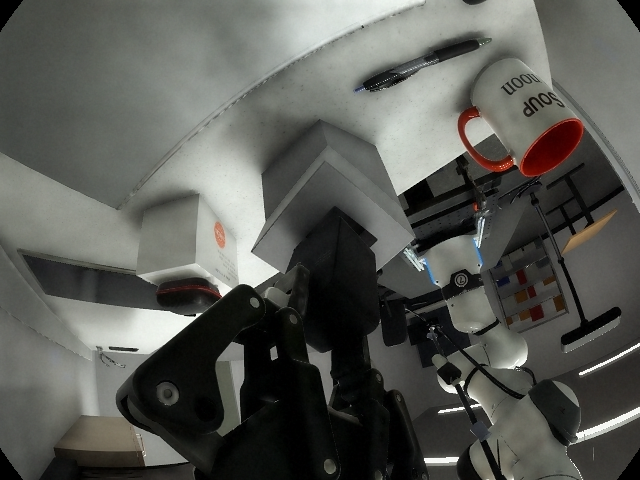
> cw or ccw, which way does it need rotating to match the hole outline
ccw

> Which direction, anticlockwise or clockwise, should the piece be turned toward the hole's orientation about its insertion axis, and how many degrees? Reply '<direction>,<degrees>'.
anticlockwise,9

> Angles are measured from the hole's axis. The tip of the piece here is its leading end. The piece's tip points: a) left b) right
b
